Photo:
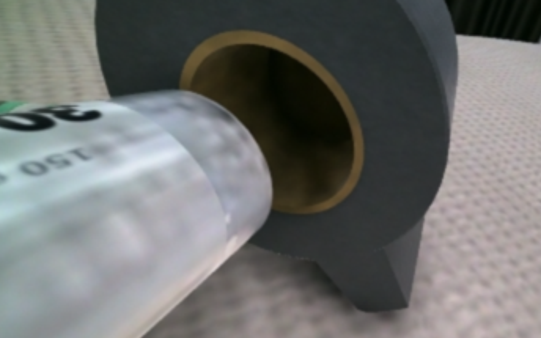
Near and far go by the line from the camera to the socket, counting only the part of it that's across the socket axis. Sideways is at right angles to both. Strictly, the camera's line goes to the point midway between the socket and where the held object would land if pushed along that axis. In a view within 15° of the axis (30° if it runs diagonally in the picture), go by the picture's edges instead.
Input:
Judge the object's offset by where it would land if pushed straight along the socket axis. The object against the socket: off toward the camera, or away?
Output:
away
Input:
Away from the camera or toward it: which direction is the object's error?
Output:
Away from the camera.
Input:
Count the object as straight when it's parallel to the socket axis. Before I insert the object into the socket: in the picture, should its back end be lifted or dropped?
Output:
Dropped
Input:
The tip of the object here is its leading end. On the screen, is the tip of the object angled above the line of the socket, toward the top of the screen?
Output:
No
